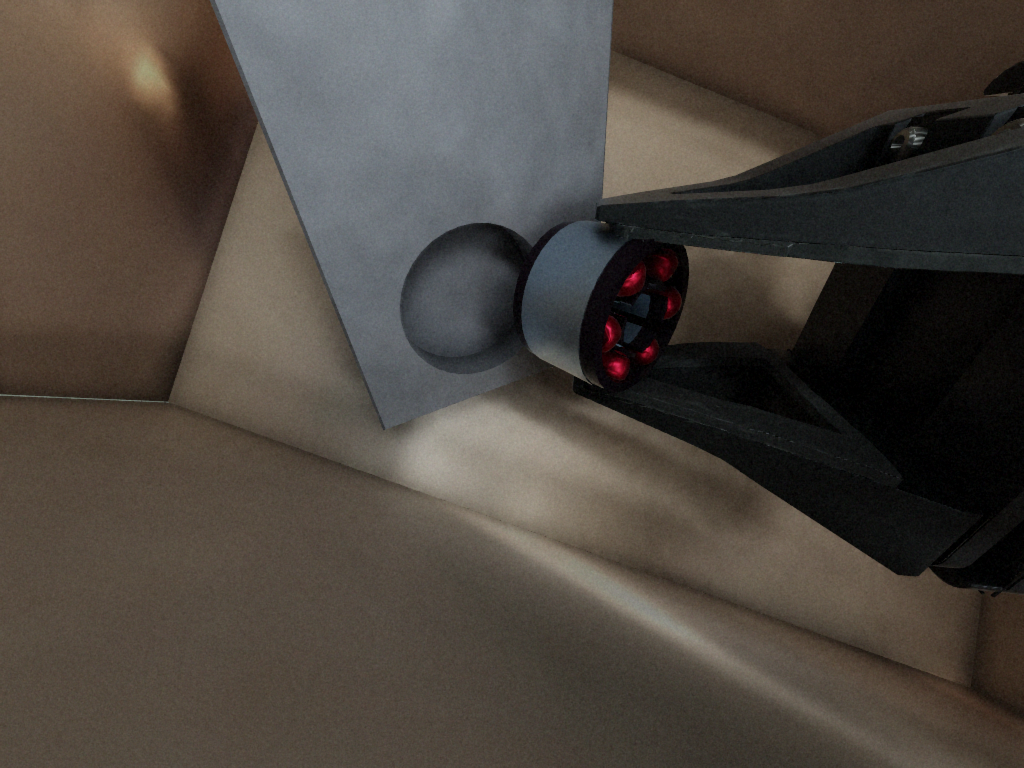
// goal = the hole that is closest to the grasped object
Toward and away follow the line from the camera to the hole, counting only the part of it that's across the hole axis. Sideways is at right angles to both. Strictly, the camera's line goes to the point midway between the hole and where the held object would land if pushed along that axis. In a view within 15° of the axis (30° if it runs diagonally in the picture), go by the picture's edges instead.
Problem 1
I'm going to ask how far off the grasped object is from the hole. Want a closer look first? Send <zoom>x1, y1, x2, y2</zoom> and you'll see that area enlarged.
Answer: <zoom>360, 70, 770, 480</zoom>
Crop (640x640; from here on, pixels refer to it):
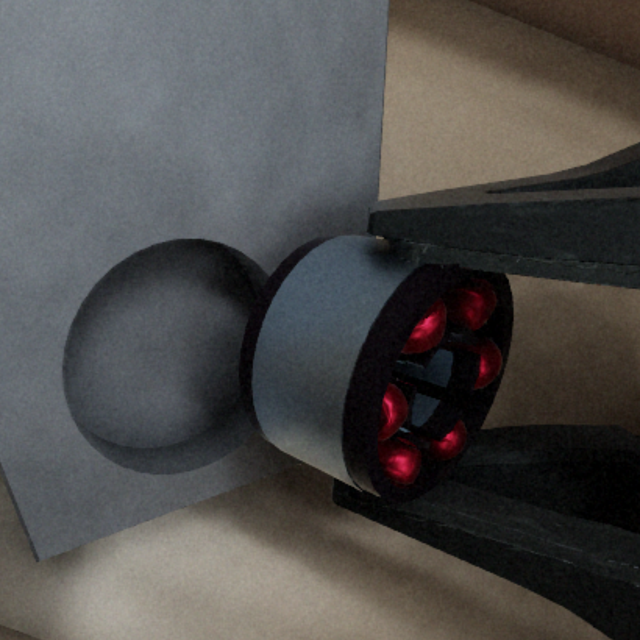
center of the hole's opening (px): x=185, y=368
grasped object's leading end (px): x=317, y=348
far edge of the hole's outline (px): x=264, y=419
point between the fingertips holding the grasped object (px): x=358, y=365
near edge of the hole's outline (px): x=81, y=302
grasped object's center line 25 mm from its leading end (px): x=451, y=392
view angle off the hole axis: 31 deg
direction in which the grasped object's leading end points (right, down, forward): [-0.66, -0.40, 0.64]
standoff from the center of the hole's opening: 7.2 mm
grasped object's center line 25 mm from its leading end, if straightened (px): x=420, y=409
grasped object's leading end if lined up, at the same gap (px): x=203, y=385
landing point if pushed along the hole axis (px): x=294, y=334
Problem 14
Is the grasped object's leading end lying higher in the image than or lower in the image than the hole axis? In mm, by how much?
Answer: higher, 15.2 mm
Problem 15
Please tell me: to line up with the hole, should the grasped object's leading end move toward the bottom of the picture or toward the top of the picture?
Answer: down
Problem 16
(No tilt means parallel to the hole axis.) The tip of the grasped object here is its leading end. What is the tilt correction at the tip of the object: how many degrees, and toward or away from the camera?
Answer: 10° away from the camera
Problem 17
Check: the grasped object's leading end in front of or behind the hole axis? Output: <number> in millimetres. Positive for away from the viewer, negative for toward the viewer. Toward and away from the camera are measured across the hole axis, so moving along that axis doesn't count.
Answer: 14.4
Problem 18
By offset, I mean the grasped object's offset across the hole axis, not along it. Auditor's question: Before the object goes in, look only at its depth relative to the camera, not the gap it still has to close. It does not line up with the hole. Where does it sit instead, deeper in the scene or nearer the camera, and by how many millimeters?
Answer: Deeper in the scene, 14.4 mm
